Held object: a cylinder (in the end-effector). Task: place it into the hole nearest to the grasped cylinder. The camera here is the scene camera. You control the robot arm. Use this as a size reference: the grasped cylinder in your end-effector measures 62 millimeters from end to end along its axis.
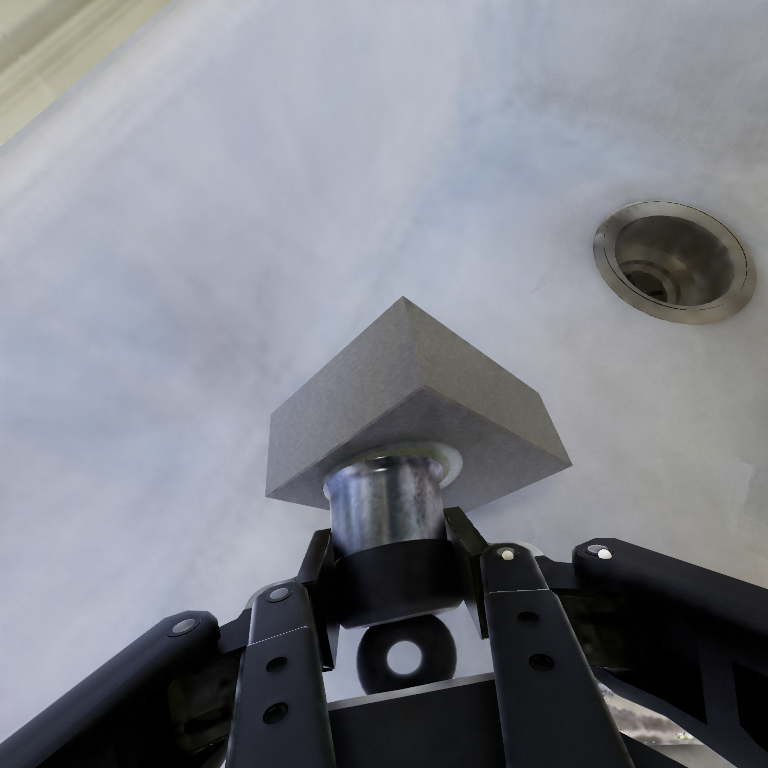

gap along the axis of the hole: 3.5 mm
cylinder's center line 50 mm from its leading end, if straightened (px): (406, 655)

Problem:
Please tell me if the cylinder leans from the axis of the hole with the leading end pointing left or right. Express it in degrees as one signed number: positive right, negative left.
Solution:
0

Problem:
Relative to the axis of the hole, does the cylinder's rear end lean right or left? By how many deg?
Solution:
0 degrees
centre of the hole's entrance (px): (392, 478)
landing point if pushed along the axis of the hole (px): (382, 472)
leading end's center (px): (383, 481)
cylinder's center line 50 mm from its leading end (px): (405, 655)
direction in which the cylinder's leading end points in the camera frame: [-0.12, -0.81, 0.58]

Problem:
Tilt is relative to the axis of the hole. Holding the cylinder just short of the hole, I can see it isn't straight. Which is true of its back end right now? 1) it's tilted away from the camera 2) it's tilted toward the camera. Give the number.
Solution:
1

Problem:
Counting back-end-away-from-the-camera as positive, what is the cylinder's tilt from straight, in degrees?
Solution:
3 degrees

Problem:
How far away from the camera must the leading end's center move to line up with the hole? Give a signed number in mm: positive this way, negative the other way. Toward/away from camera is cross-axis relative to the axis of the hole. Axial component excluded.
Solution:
+5.7
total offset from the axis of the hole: 6.7 mm
